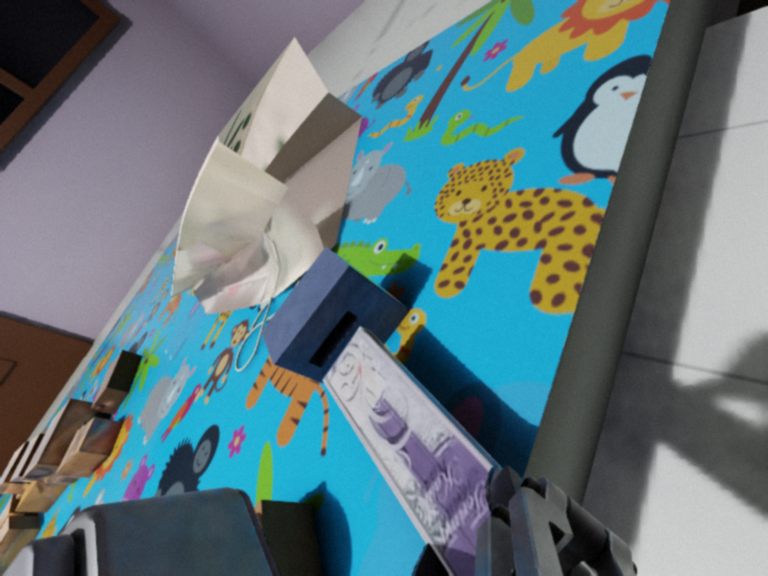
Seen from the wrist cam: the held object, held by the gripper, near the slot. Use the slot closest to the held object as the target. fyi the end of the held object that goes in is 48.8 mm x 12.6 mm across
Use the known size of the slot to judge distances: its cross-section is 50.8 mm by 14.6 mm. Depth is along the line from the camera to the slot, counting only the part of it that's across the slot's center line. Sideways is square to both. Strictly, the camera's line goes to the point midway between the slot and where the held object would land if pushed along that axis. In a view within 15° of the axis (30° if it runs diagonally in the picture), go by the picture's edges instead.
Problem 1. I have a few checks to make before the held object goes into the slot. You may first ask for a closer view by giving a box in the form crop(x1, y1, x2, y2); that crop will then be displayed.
crop(230, 286, 520, 576)
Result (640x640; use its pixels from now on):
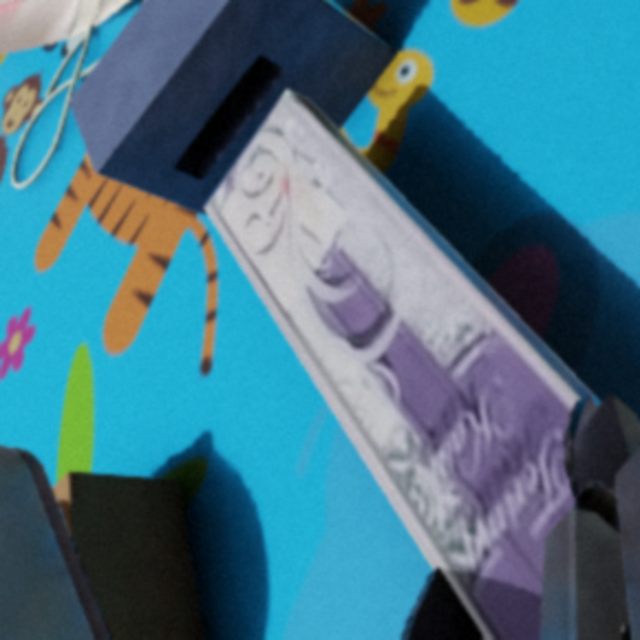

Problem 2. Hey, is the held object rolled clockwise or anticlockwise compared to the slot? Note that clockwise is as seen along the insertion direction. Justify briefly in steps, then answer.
Across its leading end, its midline runs from (214, 209) to (297, 93)
Matched to the slot, that would run from (211, 209) to (300, 94)
So it's rolled about 3° anticlockwise
Answer: Anticlockwise

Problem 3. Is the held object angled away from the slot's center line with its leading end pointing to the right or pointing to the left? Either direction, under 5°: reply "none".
none

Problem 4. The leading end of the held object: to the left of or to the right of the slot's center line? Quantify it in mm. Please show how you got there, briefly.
Leading end at (255, 151), slot at (230, 118)
Gap along the axis ≈ 22.6 mm
Pushed straight in, it lands at (231, 117)
Its miss has a component of 1.7 px to the right
Scale that way ≈ 2.85 px/mm
Offset = 1.7 / 2.85 = 0.6 mm
Answer: Right, 0.6 mm

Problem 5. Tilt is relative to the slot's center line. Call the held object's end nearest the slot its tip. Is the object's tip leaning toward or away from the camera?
It's leaning toward the camera.

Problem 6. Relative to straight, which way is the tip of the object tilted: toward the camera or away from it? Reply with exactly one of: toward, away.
toward
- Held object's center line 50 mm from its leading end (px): (337, 255)
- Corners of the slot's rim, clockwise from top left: (259, 53), (287, 71), (202, 180), (171, 167)
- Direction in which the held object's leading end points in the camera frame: [-0.55, -0.44, 0.71]
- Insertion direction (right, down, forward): [-0.48, -0.39, 0.79]
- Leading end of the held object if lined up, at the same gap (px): (254, 153)
